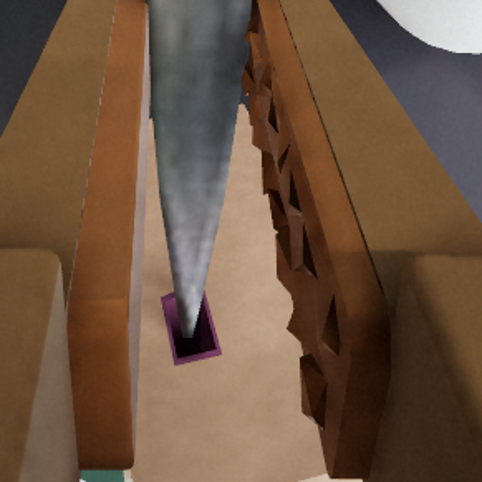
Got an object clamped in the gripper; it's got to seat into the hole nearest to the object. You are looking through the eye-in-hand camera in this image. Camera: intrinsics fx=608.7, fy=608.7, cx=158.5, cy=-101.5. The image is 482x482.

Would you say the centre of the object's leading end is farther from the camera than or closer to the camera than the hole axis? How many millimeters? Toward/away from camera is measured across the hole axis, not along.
0.5 mm farther
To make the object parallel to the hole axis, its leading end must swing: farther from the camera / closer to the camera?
closer
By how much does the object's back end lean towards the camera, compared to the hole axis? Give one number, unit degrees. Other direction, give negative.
10
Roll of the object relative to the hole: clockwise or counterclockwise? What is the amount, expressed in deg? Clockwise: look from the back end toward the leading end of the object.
13 deg clockwise
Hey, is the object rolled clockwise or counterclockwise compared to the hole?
clockwise
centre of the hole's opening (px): [189, 323]
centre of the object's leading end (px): [186, 313]
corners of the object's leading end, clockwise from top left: [181, 289], [191, 290], [192, 337], [181, 337]
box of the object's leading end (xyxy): [181, 289, 192, 337]
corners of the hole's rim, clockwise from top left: [164, 299], [201, 291], [216, 349], [177, 358]
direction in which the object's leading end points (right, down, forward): [0.01, 0.83, 0.56]
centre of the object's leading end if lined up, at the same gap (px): [189, 316]
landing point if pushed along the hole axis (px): [186, 320]
